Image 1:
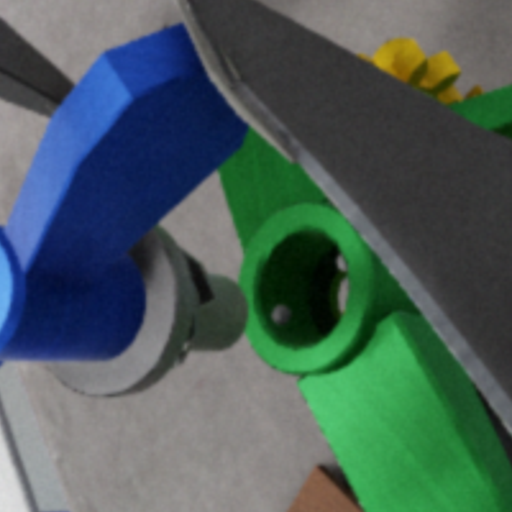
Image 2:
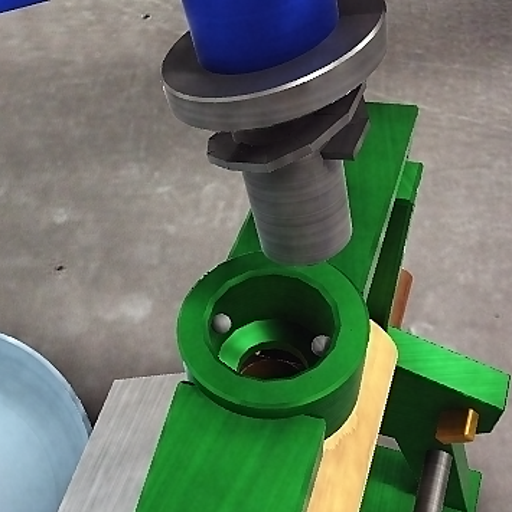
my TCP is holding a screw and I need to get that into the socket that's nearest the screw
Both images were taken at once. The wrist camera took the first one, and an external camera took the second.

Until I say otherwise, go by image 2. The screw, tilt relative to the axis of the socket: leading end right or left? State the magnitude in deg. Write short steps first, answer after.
Leading end at [307, 244]
30 mm back along its center line: [266, 39]
If it were straight, that would be at [310, 62]
The difference has a component of 44.1 px left
At about 10.0 px/mm, that's 44.1 / 10.0 = 4.4 mm
Its back end leans asin(4.4 / 30) = 8° that way, so its leading end points right
Answer: Right, 8°
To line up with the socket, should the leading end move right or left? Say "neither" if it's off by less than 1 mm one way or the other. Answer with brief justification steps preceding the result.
Leading end at [307, 244], socket at [269, 322]
Gap along the axis ≈ 17.0 mm
Pushed straight in, it lands at [305, 310]
Its miss has a component of 36.2 px right
Scale that way ≈ 6.54 px/mm
Offset = 36.2 / 6.54 = 5.5 mm
Answer: Left
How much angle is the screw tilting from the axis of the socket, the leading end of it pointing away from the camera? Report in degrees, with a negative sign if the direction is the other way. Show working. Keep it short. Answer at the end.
Leading end at [307, 244]
30 mm back along its center line: [266, 39]
If it were straight, that would be at [310, 62]
The difference has a component of 36.8 px away from the camera
At about 6.23 px/mm, that's 36.8 / 6.23 = 5.9 mm
Its back end leans asin(5.9 / 30) = 11° that way, so its leading end points towards the camera
Answer: -11
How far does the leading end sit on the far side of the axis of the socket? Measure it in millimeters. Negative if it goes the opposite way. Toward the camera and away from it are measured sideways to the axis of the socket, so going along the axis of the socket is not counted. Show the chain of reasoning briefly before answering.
Image 2: leading end at [307, 244], socket at [269, 322]
Image 1: leading end at [219, 313], socket at [298, 287]
Let g be the gap along the axis, d the offset away from image 2's camera, and s the offset to the right in image 2
s ≈ 5.5 mm
In image 2 it looks 10.5 mm out along the axis: 0.52 g + 0.85 d - 0.04 s = 10.5
In image 1 it looks 11.8 mm out along the axis: 0.63 g - 0.64 d + 0.43 s = 11.8
Solving: g = 17.1 mm, d = 2.1 mm
Answer: 2.1
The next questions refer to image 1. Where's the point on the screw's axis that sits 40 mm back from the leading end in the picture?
[46, 297]
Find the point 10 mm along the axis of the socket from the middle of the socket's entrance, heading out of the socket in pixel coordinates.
[260, 282]
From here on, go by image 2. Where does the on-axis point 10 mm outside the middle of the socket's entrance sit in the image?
[267, 287]
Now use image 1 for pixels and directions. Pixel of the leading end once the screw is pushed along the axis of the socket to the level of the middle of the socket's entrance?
[288, 320]
